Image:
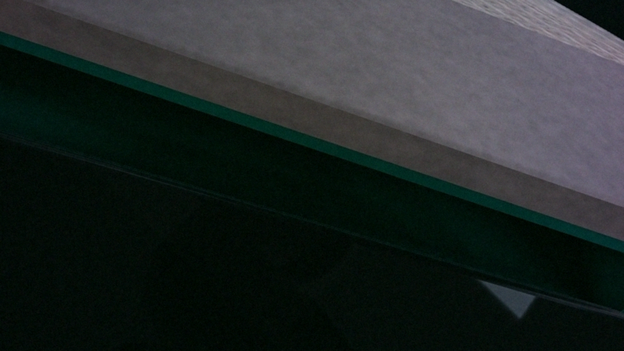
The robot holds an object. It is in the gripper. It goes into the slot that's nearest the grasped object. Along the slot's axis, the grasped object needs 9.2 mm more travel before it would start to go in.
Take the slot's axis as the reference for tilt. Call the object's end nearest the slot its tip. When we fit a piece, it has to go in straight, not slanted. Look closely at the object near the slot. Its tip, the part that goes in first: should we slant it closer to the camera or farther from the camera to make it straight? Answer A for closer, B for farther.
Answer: B
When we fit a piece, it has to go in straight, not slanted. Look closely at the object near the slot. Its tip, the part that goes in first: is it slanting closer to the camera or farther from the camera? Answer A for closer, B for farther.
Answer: A
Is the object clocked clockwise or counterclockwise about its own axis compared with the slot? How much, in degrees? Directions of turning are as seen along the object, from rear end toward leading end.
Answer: 1° counterclockwise
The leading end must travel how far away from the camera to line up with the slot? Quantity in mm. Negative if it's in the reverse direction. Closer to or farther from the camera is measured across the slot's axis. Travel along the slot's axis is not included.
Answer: 5
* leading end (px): (318, 237)
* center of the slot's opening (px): (300, 194)
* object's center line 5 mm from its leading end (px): (309, 287)
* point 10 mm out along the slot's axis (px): (283, 271)
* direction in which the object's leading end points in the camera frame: [0.16, -0.77, 0.62]
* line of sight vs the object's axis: 58°
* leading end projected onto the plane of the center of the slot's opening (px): (330, 166)
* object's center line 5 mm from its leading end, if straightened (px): (310, 284)
